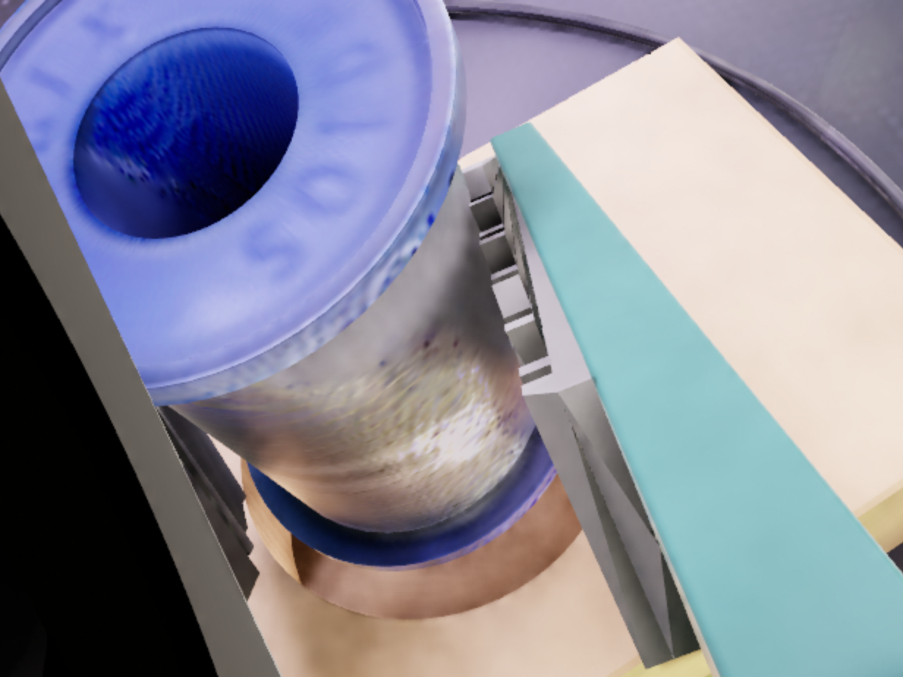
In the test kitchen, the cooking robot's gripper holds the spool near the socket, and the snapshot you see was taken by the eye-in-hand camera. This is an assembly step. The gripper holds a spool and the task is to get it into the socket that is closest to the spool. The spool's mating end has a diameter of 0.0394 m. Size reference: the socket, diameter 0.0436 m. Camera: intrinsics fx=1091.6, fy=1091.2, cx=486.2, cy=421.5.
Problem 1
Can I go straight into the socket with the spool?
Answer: No. Tilt the spool's top 10 deg right and 3 deg to the far side, pivoting on its bottom. Move the spool 2.7 mm to the near side. Then guide it straight in.
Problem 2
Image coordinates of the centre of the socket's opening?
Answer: (424, 436)
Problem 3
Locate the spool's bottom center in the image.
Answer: (410, 400)
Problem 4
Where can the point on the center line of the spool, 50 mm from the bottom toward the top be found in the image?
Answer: (195, 142)
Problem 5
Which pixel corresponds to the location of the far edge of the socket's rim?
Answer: (374, 290)
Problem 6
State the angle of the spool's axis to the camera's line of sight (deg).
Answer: 29 deg
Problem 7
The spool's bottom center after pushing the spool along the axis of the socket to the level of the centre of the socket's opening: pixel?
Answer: (416, 418)
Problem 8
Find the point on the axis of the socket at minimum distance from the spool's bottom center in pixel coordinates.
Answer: (418, 419)
